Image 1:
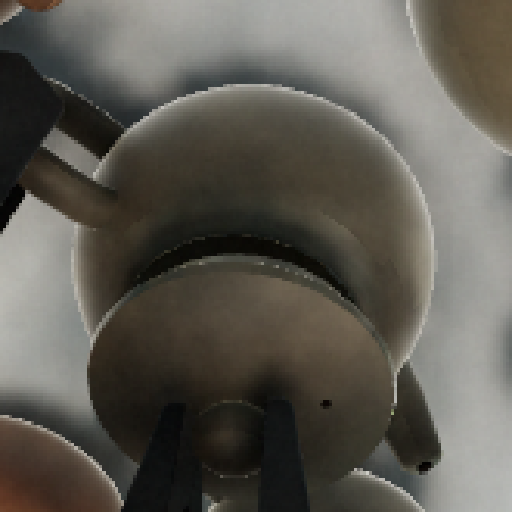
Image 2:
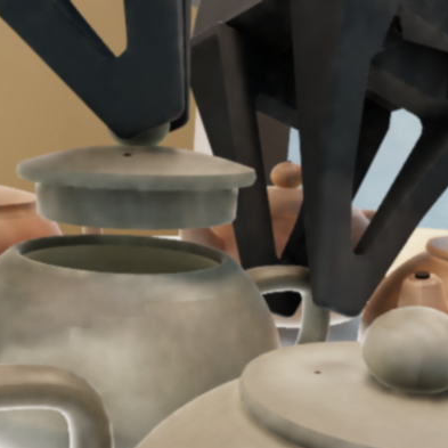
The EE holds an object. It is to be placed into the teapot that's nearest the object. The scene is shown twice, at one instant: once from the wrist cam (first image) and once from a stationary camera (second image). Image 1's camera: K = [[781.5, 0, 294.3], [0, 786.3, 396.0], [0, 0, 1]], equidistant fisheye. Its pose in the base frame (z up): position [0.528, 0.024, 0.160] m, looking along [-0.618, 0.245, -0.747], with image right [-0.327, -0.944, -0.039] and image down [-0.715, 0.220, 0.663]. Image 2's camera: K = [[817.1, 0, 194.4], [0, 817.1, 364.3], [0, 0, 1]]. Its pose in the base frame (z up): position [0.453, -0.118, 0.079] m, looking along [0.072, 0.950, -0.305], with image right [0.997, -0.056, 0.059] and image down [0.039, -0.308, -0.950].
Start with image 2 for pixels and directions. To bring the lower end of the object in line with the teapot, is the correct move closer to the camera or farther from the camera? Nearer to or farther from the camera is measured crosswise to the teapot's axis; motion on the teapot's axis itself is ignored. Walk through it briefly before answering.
Image 2: leading end at (137, 216), teapot at (122, 253)
Image 1: leading end at (244, 358), teapot at (241, 343)
Let g be the gap along the axis, d the offset away from image 2's camera, and s the offset to the right in image 2
s ≈ 3.0 mm
In image 2 it looks 8.3 mm out along the axis: 0.98 g + 0.18 d = 8.3
In image 1 it looks 1.0 mm across the axis (right is positive): -0.87 d - 0.49 s = 1.0
Solving: g = 9.0 mm, d = -2.8 mm
=> Farther

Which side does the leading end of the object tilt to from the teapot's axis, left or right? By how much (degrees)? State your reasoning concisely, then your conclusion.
Leading end at (137, 216)
10 mm back along its center line: (137, 169)
If it were straight, that would be at (138, 169)
The difference has a component of 1.1 px left
At about 4.63 px/mm, that's 1.1 / 4.63 = 0.2 mm
Its tail end leans asin(0.2 / 10) = 1° that way, so its leading end points right
=> Right, 1°
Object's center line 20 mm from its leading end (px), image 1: (233, 442)
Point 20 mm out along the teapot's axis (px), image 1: (230, 417)
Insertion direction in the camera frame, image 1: [0.04, -0.66, 0.75]
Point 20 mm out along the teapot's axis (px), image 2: (125, 162)
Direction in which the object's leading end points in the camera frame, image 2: [-0.03, 0.95, 0.30]
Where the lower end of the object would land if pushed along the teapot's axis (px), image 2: (135, 256)
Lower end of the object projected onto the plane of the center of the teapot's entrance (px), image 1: (249, 327)
